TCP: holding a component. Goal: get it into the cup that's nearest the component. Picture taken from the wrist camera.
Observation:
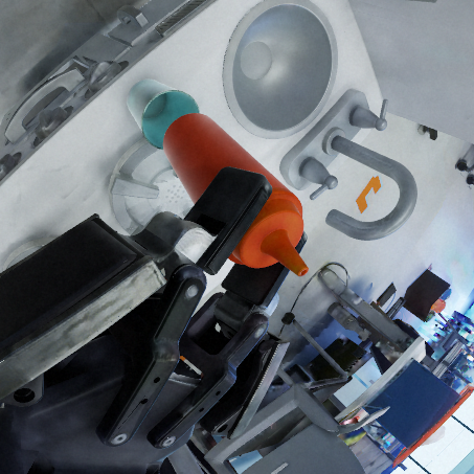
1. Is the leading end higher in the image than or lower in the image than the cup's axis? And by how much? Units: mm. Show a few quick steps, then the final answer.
Leading end at (191, 140), cup at (171, 121)
Gap along the axis ≈ 60.6 mm
Pushed straight in, it lands at (158, 111)
Its miss has a component of 11.3 px toward the top of the picture
Scale that way ≈ 1.29 px/mm
Offset = 11.3 / 1.29 = 8.8 mm
=> Higher, 8.8 mm
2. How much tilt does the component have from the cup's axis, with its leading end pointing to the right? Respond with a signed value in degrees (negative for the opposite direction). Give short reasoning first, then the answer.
Leading end at (191, 140)
50 mm back along its center line: (227, 185)
If it were straight, that would be at (234, 178)
The difference has a component of 7.5 px to the left
At about 2.0 px/mm, that's 7.5 / 2.0 = 3.8 mm
Its back end leans asin(3.8 / 50) = 4° that way, so its leading end points to the right
=> 4
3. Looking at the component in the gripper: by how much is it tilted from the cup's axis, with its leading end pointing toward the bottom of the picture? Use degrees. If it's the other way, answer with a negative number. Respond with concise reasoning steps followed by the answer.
Leading end at (191, 140)
50 mm back along its center line: (227, 185)
If it were straight, that would be at (234, 178)
The difference has a component of 5.2 px toward the bottom of the picture
At about 1.92 px/mm, that's 5.2 / 1.92 = 2.7 mm
Its back end leans asin(2.7 / 50) = 3° that way, so its leading end points toward the top of the picture
=> -3
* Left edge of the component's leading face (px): (162, 144)
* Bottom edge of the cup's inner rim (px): (172, 148)
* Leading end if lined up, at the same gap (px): (206, 151)
